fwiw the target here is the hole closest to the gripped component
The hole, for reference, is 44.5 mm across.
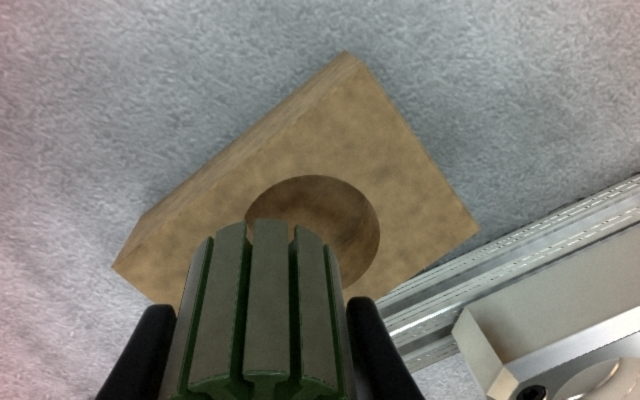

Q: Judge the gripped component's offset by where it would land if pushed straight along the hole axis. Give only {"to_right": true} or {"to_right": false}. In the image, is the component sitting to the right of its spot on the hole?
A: {"to_right": false}
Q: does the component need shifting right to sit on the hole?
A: yes
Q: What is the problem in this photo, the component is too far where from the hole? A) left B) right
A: A
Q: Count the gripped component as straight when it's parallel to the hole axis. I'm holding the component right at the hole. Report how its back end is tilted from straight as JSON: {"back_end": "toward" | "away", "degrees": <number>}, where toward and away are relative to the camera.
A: {"back_end": "away", "degrees": 11.3}
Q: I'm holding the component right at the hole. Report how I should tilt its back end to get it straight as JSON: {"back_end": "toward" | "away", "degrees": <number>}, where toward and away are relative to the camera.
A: {"back_end": "toward", "degrees": 11.3}
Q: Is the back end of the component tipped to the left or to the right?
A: left
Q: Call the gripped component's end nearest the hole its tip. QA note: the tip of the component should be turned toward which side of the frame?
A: Left
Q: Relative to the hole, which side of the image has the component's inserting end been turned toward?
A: Right
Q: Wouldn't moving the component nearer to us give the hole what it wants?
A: No
